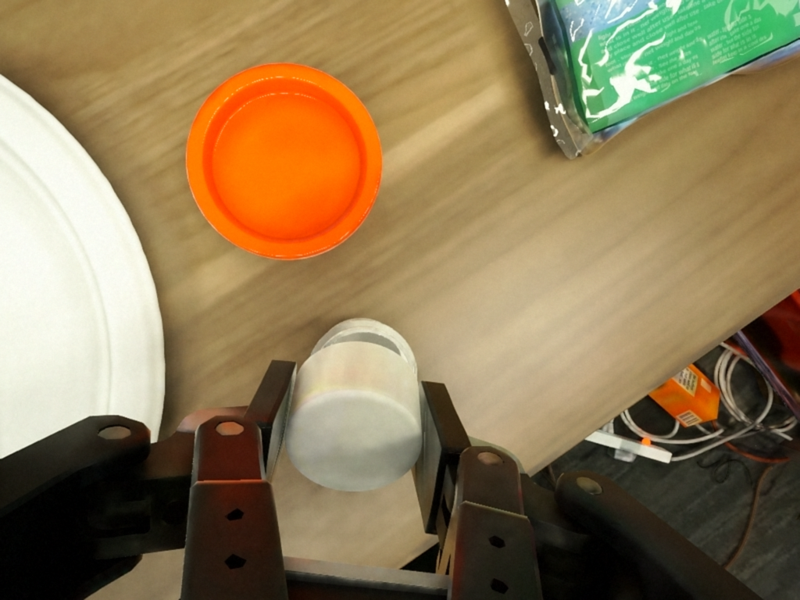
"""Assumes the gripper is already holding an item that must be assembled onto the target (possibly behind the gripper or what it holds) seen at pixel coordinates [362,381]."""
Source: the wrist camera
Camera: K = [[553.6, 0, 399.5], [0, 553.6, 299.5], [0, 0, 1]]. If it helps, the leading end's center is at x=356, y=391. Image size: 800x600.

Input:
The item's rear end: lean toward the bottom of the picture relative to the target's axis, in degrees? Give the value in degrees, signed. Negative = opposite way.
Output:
31
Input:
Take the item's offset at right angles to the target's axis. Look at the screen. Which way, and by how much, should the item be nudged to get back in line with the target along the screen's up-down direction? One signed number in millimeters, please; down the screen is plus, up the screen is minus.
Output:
-1 mm
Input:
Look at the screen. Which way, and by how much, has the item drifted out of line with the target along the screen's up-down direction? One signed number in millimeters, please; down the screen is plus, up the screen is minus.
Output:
+1 mm
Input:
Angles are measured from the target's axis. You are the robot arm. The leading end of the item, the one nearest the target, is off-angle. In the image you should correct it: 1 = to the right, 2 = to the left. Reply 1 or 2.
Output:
2
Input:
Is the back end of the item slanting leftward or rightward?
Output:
It slants leftward.
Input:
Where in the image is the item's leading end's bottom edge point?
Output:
x=358, y=437
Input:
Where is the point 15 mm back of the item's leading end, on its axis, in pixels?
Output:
x=354, y=432
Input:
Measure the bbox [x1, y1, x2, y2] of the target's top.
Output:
[310, 328, 415, 434]
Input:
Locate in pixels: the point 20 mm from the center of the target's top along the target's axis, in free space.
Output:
x=363, y=393
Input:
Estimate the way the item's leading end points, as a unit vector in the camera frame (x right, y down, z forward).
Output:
[-0.03, -0.51, 0.86]
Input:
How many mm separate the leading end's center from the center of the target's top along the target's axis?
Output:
Hard to tell from nearly end-on: about 5 to 22 mm. A side view would settle it.
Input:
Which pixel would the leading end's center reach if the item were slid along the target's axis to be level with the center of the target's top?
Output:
x=356, y=386
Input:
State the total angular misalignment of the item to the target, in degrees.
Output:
31
